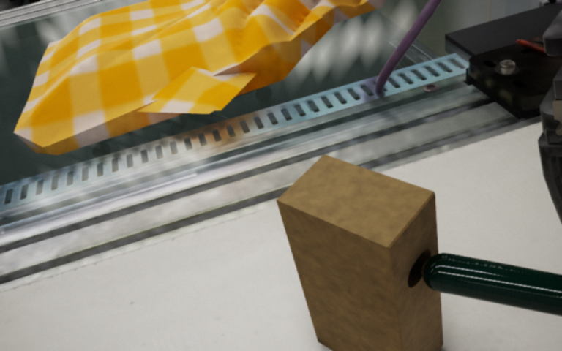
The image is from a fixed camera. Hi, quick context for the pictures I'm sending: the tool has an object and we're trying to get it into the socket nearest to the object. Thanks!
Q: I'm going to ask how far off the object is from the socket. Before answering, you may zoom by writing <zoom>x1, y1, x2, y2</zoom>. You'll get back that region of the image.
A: <zoom>350, 141, 560, 351</zoom>
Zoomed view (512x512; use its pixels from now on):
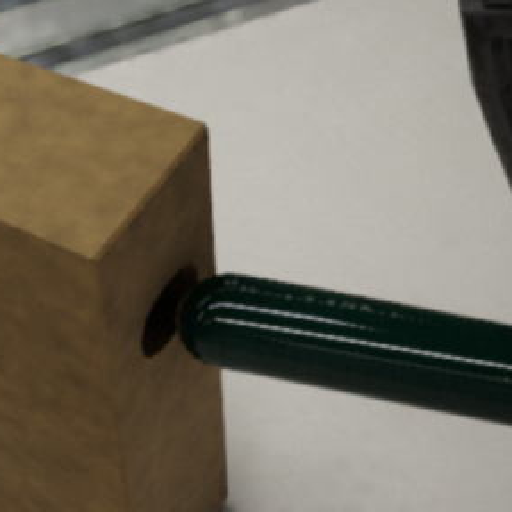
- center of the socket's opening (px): (170, 310)
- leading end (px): (183, 311)
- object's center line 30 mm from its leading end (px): (403, 354)
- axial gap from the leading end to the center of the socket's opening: 1.7 mm
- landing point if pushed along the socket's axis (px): (172, 306)
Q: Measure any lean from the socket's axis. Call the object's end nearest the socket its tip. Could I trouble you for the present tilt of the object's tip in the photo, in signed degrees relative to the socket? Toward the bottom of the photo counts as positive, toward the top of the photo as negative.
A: +12°
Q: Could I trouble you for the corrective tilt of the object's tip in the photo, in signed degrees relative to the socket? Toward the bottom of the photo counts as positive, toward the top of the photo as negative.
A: -12°
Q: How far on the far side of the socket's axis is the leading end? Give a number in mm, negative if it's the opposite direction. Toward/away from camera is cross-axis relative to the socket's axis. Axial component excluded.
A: 0.2
